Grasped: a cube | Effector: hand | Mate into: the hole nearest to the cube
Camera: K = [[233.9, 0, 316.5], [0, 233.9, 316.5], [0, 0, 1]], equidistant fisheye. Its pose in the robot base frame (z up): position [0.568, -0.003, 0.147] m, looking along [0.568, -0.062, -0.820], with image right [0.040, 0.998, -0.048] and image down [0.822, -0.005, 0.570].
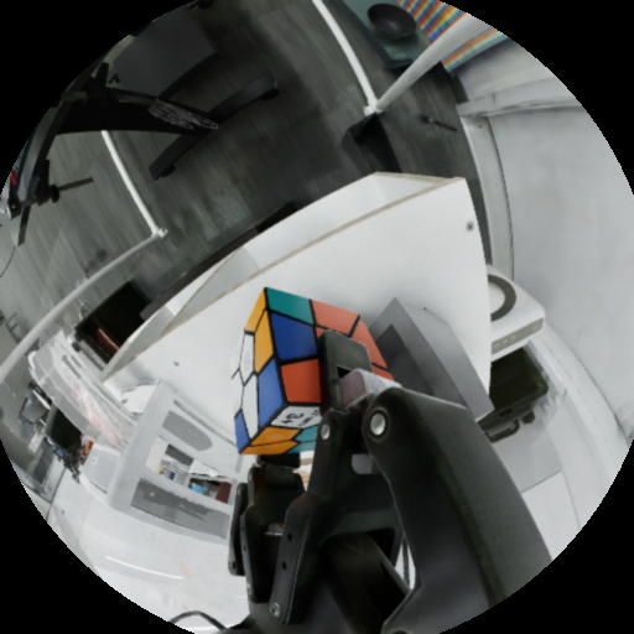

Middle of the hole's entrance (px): x=380, y=393
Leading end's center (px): x=347, y=383
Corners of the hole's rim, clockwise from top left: x=391, y=323, x=443, y=411, x=366, y=457, x=337, y=380
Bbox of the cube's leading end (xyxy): [310, 312, 406, 448]
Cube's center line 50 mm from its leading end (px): x=262, y=376
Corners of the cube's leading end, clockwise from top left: x=359, y=312, x=406, y=401, x=334, y=448, x=310, y=370
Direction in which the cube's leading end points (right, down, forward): [0.83, 0.21, 0.52]
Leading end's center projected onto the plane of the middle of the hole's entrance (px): x=376, y=384

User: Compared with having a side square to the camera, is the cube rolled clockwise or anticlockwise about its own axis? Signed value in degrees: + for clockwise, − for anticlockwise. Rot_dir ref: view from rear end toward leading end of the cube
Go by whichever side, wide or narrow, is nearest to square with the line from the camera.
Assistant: -34

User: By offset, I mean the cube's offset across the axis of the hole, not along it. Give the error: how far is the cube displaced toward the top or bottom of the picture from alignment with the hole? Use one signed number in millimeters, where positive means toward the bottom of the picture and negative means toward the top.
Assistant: -6.2 mm

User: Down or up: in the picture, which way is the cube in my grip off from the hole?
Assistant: up

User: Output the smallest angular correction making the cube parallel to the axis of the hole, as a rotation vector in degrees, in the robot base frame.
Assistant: [0, 0, 0]

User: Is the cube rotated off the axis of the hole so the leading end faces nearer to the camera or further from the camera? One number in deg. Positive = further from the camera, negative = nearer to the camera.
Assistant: 0

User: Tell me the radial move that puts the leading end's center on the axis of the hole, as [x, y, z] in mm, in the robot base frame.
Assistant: [1.7, 1.8, 6.5]

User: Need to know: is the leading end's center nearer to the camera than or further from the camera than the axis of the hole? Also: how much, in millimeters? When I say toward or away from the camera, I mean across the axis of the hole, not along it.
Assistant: Further, 3.3 mm

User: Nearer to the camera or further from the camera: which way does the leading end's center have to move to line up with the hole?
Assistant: Nearer

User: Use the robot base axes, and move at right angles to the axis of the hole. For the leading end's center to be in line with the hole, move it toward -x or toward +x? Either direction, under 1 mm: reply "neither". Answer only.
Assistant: +x

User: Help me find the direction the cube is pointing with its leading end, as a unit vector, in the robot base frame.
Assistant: [0.50, 0.80, -0.35]

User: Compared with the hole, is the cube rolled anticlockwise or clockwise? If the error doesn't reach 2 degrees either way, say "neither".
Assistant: neither
